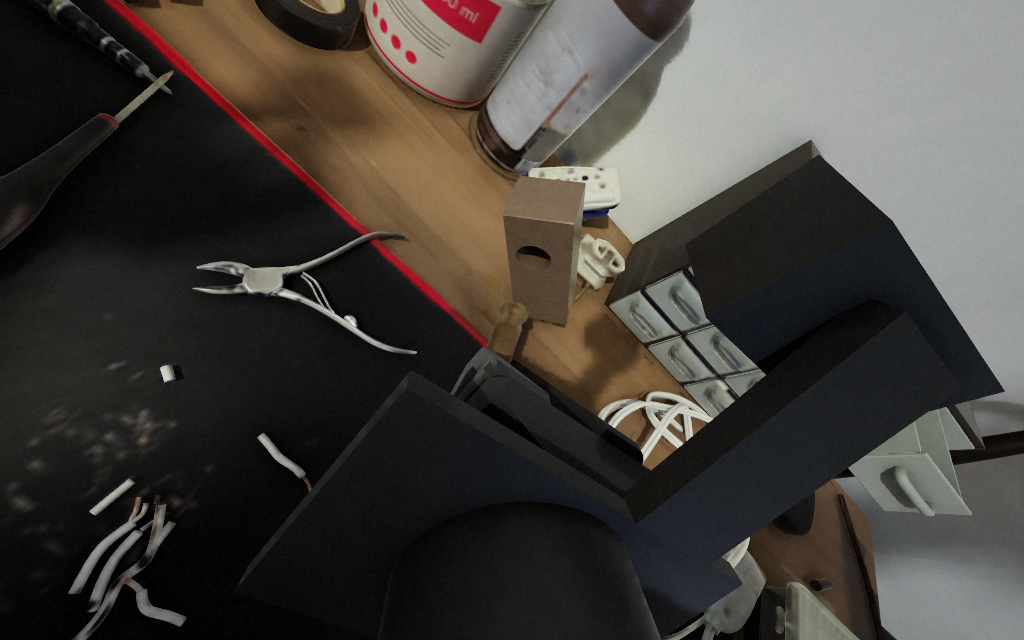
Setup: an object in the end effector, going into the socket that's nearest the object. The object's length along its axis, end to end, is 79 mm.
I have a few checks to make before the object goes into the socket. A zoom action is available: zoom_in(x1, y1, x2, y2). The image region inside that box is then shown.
zoom_in(420, 170, 620, 370)
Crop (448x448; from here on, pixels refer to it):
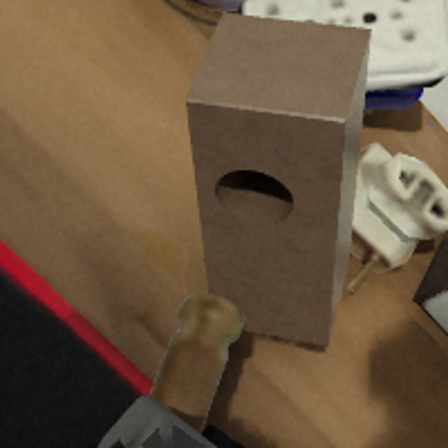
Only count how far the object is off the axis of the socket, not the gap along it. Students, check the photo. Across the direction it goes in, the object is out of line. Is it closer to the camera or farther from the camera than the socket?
Farther
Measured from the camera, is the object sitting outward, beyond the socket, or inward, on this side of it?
Outward
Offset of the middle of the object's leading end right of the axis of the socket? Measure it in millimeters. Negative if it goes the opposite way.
-0.3
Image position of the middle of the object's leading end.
(214, 308)
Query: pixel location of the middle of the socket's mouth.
(254, 198)
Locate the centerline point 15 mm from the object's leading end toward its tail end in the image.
(197, 360)
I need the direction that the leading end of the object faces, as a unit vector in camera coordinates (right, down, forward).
[0.27, -0.80, 0.54]
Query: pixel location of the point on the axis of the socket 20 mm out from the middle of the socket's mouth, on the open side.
(233, 257)
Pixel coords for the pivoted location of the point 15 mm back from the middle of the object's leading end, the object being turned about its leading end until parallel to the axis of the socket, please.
(197, 361)
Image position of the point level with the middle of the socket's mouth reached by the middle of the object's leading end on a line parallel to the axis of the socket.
(250, 204)
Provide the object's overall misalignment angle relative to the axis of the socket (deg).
1
